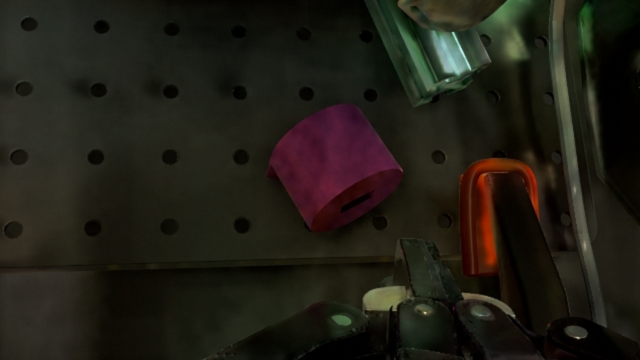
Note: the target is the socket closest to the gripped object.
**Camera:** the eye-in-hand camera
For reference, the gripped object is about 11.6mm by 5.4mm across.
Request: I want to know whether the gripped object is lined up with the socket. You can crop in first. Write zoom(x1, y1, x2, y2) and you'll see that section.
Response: zoom(270, 160, 430, 320)
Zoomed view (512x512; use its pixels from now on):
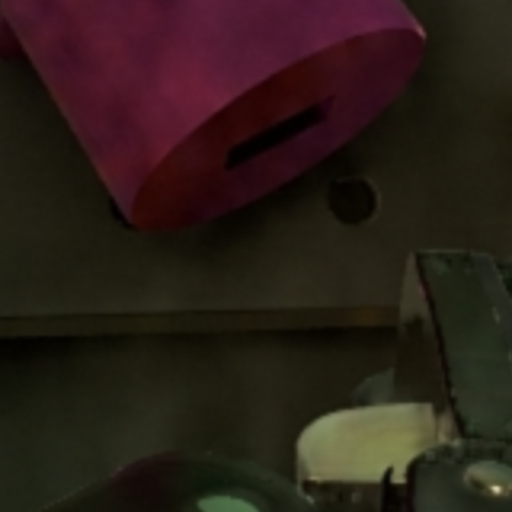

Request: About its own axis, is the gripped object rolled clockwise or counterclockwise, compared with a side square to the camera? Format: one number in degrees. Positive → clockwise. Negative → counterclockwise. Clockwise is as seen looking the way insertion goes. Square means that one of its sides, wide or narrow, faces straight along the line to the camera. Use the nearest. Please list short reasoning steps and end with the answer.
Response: Across its leading end, its midline runs from (337, 400) to (425, 365)
Square to the camera, that would run from (338, 410) to (425, 355)
So it's rolled about 25° clockwise
Answer: 25

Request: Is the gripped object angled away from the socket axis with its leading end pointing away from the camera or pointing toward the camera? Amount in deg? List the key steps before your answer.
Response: If it were straight, the gripped object would be seen about 81° from end-on
It's seen about 67° from end-on
Its back end leans 81 - 67 = 14° toward the camera, so its leading end points away from the camera
Answer: away, 14 degrees

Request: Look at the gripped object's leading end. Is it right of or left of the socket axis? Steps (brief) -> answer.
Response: Leading end at (382, 382), socket at (279, 133)
Gap along the axis ≈ 27.2 mm
Pushed straight in, it lands at (236, 152)
Its miss has a component of 46.7 px left
Scale that way ≈ 9.86 px/mm
Offset = 46.7 / 9.86 = 4.7 mm
Answer: left

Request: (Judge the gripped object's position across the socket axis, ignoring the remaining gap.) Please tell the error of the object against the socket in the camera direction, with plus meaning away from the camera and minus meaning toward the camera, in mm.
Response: -2.3 mm

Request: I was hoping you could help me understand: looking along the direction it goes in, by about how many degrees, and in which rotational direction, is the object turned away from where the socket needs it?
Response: 8° clockwise

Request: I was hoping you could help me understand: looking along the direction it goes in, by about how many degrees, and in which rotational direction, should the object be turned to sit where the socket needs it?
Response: 8° counterclockwise
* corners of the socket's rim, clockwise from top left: (229, 148), (336, 93), (327, 118), (223, 173)
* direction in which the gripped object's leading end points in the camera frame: [-0.44, -0.70, 0.57]
